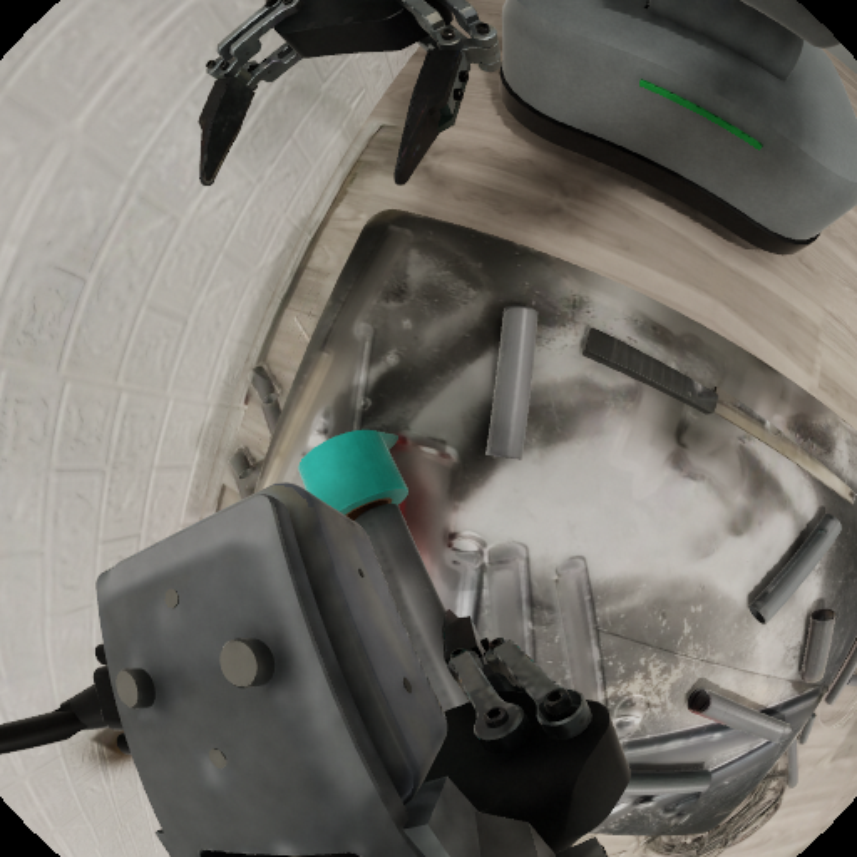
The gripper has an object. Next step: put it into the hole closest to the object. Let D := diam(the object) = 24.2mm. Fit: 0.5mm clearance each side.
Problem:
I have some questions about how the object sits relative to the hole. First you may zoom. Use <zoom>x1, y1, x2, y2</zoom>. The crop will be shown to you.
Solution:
<zoom>280, 440, 510, 670</zoom>
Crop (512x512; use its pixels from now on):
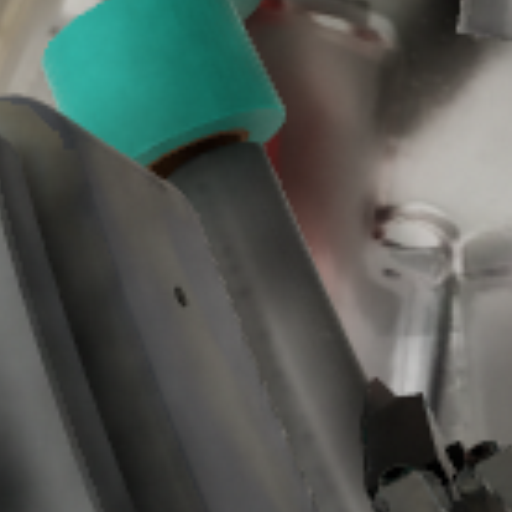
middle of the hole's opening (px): (191, 159)
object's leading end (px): (215, 167)
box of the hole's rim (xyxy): [141, 133, 240, 184]
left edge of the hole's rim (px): (141, 182)
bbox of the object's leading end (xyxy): [165, 141, 264, 192]
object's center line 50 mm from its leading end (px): (301, 371)
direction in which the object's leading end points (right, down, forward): [-0.40, -0.79, 0.47]
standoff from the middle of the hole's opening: 0.0041 m
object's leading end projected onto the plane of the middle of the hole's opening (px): (208, 151)
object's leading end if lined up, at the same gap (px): (198, 175)

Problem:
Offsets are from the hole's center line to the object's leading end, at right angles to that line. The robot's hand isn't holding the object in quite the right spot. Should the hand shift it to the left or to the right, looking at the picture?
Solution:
It should shift it to the left.

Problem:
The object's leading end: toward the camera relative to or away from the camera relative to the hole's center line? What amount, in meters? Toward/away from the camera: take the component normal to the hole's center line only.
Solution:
Hard to tell from this view: somewhere between 0.0130 m toward and 0.0020 m away. I'd look again from closer, or from another side.

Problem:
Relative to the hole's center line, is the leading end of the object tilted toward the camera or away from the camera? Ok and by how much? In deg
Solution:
away, 6°

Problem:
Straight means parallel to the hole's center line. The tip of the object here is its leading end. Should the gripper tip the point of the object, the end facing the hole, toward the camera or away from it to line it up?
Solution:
Toward the camera

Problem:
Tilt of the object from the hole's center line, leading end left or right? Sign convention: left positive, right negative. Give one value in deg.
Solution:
-3

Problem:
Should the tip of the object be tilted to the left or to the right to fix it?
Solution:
The tip should be tilted to the left.
